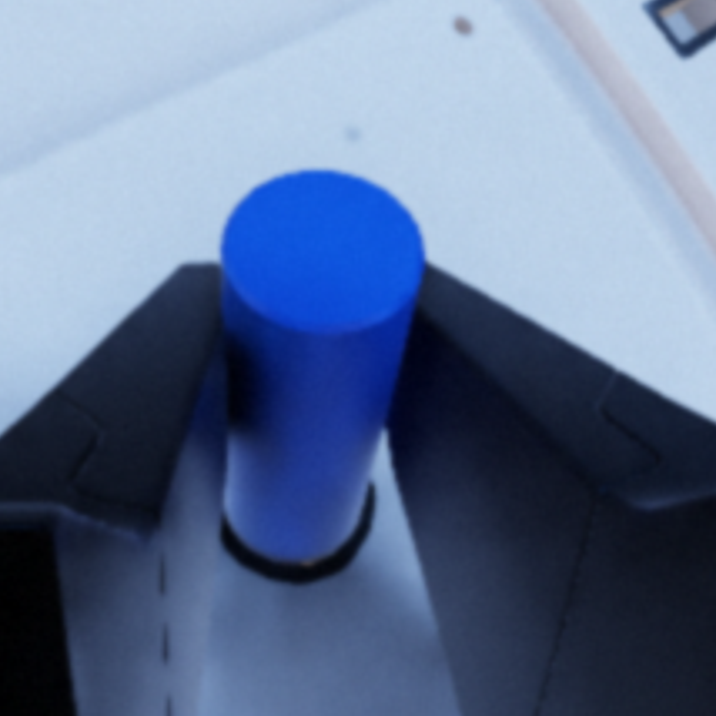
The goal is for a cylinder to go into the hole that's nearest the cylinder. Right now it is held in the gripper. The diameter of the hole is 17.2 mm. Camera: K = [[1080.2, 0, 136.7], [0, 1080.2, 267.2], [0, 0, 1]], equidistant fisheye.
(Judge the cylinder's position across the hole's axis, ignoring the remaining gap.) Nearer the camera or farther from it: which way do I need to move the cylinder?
Farther from it.
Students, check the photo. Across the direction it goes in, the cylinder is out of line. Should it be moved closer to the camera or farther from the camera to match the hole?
Farther
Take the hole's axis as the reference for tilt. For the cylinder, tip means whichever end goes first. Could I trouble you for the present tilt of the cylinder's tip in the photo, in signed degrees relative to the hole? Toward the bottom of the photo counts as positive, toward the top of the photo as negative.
+20.8°
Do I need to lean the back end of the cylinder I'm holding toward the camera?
No.
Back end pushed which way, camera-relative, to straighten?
Away from the camera.
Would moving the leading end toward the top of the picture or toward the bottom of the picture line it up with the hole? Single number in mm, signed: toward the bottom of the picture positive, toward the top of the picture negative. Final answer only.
0
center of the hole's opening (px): (294, 497)
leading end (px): (292, 501)
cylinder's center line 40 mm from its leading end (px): (314, 312)
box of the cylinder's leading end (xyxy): [224, 440, 361, 564]
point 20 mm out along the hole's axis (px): (354, 472)
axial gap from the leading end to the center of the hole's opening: 7 mm
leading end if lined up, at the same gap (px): (314, 489)
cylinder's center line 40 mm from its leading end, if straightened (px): (446, 435)
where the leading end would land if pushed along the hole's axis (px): (274, 508)
